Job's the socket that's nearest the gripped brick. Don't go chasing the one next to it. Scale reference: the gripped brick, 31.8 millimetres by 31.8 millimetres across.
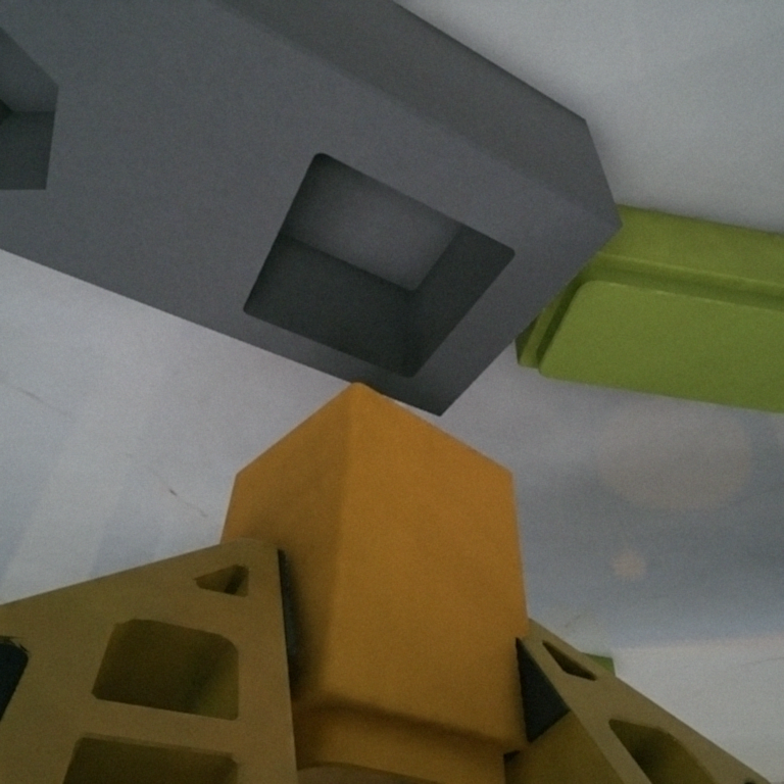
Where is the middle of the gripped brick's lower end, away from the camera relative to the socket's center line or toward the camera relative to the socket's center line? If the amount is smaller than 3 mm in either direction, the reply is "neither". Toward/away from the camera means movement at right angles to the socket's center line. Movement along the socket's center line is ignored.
away
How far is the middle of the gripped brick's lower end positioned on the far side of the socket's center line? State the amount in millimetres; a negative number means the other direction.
17.7
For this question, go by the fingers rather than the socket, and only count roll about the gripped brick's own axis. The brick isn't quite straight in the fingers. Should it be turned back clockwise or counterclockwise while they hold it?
It should be turned back counterclockwise, 13 degrees.
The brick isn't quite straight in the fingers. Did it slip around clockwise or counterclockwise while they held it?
It slipped around clockwise, 13 degrees.
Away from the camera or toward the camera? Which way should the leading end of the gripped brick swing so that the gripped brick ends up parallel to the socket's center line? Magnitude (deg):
1° away
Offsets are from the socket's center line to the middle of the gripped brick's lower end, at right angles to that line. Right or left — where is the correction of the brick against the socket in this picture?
Left
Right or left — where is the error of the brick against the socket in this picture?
Right
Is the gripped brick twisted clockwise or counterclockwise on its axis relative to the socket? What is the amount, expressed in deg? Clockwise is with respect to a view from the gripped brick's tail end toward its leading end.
13° clockwise
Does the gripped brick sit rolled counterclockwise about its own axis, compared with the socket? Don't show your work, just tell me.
no
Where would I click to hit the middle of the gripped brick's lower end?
(371, 473)
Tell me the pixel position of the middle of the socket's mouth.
(371, 283)
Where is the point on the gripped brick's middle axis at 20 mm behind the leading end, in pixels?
(363, 596)
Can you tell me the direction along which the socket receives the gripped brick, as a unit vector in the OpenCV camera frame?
[0.04, -0.75, 0.66]
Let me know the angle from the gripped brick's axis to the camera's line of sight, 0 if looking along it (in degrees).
57
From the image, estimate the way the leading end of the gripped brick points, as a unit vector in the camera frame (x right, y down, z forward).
[0.04, -0.75, 0.66]
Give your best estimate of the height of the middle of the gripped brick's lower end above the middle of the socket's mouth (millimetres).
25.2
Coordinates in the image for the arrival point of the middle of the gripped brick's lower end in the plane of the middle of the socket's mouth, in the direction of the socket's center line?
(380, 360)
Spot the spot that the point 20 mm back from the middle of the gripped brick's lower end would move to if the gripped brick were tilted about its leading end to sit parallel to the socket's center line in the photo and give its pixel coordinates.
(362, 595)
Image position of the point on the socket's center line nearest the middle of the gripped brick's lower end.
(360, 399)
